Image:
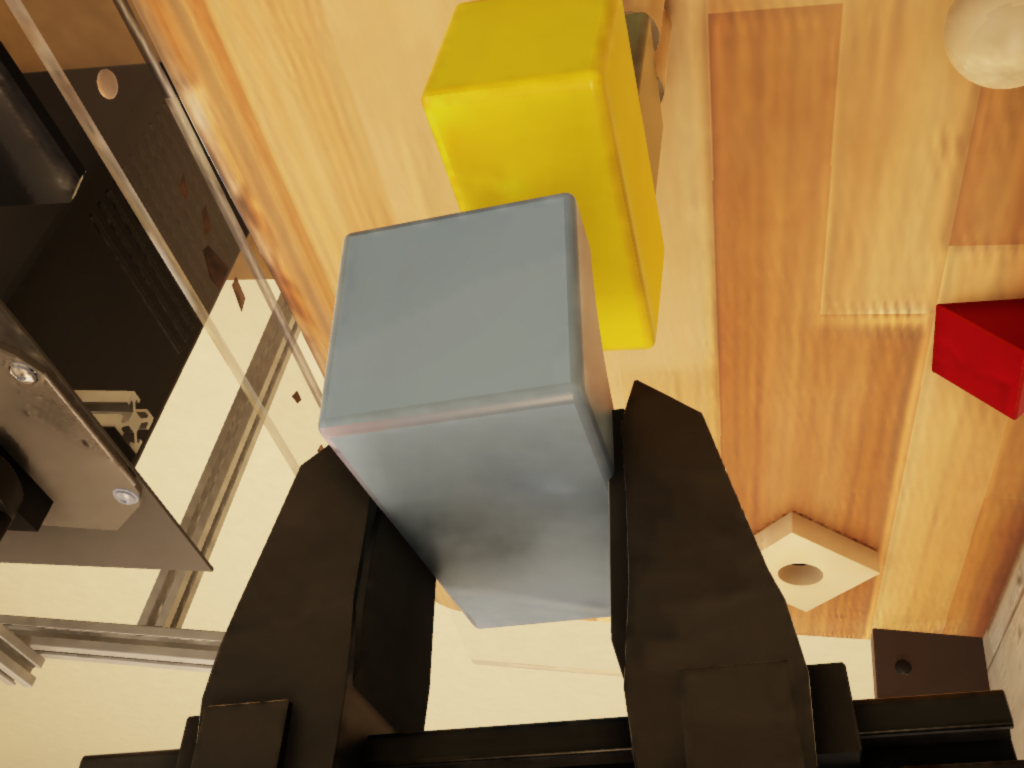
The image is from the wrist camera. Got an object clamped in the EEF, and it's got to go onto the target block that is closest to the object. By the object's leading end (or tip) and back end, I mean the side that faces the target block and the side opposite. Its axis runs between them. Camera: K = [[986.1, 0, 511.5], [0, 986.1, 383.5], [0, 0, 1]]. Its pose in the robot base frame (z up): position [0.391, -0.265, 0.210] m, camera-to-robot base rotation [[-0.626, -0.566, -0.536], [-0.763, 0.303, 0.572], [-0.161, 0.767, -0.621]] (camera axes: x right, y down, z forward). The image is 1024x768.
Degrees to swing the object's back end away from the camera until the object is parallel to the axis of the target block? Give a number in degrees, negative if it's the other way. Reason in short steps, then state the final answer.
Leading end at [517, 352]
20 mm back along its center line: [517, 473]
If it were straight, that would be at [493, 466]
The difference has a component of 4.4 px further from the camera
At about 4.19 px/mm, that's 4.4 / 4.19 = 1.1 mm
Its back end leans asin(1.1 / 20) = 3° that way, so its leading end points nearer to the camera
=> -3
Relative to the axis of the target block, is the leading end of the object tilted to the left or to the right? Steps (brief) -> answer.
Leading end at [517, 352]
20 mm back along its center line: [517, 473]
If it were straight, that would be at [493, 466]
The difference has a component of 25.1 px to the right
At about 7.57 px/mm, that's 25.1 / 7.57 = 3.3 mm
Its back end leans asin(3.3 / 20) = 9° that way, so its leading end points to the left
=> left
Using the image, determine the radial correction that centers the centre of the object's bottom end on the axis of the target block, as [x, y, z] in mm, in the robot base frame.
[-6.1, 4.7, 0.0]
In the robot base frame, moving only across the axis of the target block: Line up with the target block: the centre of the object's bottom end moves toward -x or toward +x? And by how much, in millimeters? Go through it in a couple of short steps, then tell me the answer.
Move to the right ≈ 1.2 mm, along [-0.73, -0.69, 0.00]
Move further from the camera ≈ 7.6 mm, along [-0.69, 0.73, 0.00]
x: 1.2 × -0.73 + 7.6 × -0.69 = -6.1 mm
=> -x, 6.1 mm
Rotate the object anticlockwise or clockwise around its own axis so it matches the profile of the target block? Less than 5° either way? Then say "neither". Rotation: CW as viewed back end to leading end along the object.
neither
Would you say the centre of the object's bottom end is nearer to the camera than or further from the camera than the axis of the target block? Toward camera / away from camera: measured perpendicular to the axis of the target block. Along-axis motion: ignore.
nearer
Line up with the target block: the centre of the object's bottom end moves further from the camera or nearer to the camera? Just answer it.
further
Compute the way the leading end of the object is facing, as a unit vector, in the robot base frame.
[0.16, 0.08, -0.98]
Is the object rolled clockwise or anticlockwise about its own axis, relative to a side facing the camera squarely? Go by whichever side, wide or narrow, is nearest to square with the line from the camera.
anticlockwise
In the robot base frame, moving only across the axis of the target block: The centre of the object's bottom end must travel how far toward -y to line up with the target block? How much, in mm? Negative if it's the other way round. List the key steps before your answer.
Move to the right ≈ 1.2 mm, along [-0.73, -0.69, 0.00]
Move further from the camera ≈ 7.6 mm, along [-0.69, 0.73, 0.00]
y: 1.2 × -0.69 + 7.6 × 0.73 = 4.7 mm
=> -4.7
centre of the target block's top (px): [548, 239]
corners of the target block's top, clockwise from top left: [415, 98], [601, 75], [656, 353], [509, 359]
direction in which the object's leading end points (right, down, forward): [0.00, -0.82, 0.57]
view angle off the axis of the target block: 43°
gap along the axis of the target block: 32.7 mm
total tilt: 10°
